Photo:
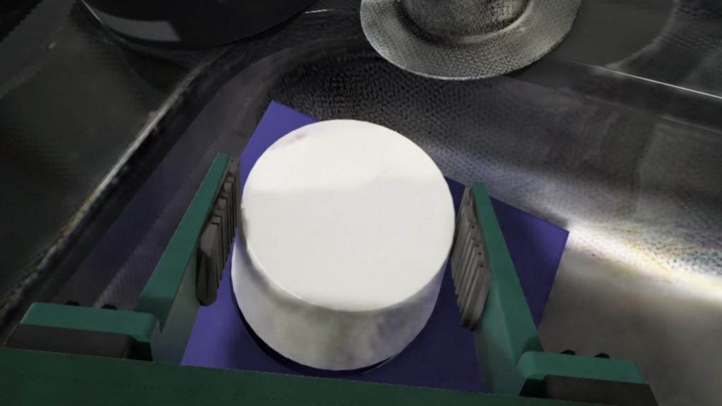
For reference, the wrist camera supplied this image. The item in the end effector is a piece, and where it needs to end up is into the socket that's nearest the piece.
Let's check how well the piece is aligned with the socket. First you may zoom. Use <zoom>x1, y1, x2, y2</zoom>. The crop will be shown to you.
<zoom>180, 46, 540, 406</zoom>
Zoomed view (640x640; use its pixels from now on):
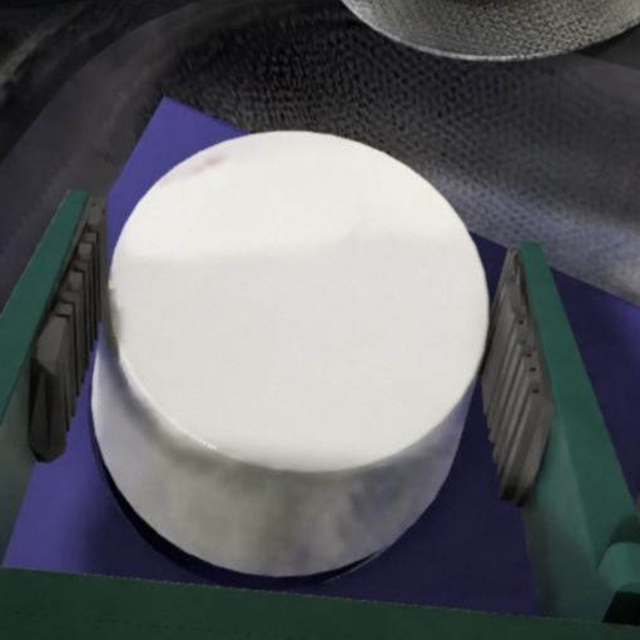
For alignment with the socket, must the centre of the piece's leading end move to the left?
Yes
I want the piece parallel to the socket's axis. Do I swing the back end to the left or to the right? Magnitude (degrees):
1° left
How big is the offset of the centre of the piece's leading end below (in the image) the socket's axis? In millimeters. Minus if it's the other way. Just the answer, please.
-0.2
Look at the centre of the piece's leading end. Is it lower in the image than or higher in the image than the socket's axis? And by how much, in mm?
0.2 mm higher
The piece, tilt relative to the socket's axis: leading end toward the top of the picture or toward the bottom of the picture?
Down
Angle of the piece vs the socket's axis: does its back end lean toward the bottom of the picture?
No
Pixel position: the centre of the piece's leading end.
(280, 388)
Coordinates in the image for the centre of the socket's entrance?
(273, 400)
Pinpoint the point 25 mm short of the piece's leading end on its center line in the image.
(290, 343)
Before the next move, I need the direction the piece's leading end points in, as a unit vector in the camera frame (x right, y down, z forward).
[-0.12, 0.46, 0.88]
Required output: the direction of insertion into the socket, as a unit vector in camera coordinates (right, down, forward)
[-0.09, 0.31, 0.95]
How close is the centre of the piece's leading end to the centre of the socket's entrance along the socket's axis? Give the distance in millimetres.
Hard to tell from nearly end-on: probably 0 to 21 mm. A look from the side would settle it.
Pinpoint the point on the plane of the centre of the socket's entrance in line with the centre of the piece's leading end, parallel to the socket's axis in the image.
(277, 399)
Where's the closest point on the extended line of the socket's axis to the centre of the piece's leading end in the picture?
(275, 389)
